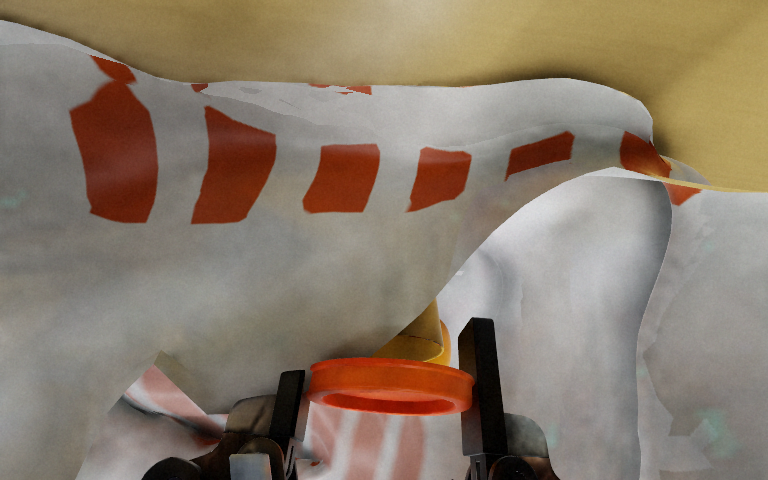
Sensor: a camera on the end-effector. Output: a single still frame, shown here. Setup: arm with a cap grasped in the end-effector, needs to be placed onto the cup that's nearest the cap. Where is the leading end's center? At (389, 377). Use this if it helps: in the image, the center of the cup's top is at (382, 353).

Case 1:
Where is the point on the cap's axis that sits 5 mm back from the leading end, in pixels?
(389, 394)
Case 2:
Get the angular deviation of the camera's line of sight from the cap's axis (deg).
79
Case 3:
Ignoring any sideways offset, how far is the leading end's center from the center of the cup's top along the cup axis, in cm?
1.23 cm
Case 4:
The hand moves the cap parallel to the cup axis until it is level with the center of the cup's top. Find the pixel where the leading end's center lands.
(388, 339)
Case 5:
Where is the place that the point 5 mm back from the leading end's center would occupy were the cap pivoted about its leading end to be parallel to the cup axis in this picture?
(390, 394)
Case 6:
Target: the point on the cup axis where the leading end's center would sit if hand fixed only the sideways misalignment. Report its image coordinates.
(383, 388)
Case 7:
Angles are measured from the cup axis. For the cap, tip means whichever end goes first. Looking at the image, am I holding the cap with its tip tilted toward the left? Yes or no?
No
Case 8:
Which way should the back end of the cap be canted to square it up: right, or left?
It should be canted right.
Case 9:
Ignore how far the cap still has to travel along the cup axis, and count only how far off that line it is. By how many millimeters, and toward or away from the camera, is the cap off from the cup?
17.7 mm toward the camera.
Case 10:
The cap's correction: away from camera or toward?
Away from the camera.
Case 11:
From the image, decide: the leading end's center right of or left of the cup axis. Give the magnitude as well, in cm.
0.21 cm right
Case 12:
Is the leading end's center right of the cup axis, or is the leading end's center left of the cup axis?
right
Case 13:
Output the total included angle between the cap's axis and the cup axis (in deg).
4
